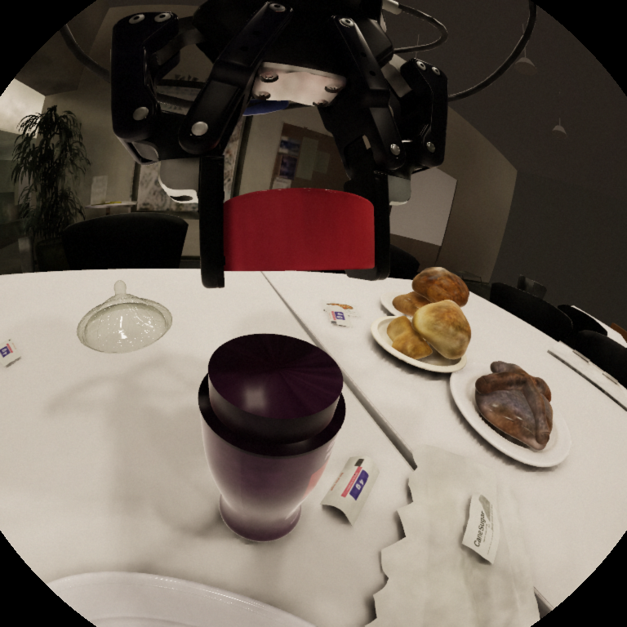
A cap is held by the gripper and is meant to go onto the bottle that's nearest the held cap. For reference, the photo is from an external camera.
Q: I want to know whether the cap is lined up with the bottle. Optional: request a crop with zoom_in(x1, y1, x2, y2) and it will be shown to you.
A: zoom_in(150, 150, 520, 520)
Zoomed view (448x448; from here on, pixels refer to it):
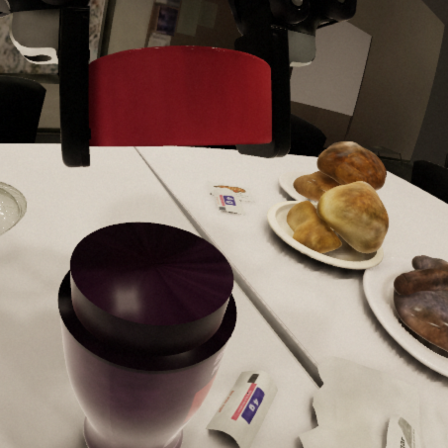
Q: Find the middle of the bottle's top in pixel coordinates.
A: (153, 263)
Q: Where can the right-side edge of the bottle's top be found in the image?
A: (234, 274)
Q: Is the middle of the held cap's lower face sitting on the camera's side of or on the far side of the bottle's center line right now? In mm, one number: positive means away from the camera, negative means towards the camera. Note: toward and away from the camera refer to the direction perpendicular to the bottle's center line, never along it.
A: +17.6
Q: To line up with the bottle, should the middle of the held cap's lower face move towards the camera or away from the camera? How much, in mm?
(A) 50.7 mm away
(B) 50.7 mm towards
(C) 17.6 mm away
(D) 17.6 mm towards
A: D
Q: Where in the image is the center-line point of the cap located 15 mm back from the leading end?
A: (177, 86)
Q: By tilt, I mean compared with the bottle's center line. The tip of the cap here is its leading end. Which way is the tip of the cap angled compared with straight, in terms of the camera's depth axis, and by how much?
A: Toward the camera, 12°
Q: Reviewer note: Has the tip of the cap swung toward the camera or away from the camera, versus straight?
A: The tip has swung 12° toward the camera.
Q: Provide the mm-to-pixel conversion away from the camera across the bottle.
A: 2.3
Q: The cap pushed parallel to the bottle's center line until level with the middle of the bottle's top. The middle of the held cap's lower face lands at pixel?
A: (163, 229)
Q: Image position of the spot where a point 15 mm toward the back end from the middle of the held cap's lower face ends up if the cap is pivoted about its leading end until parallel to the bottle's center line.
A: (187, 86)
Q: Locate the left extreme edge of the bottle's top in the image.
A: (72, 249)
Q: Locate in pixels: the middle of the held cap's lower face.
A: (177, 141)
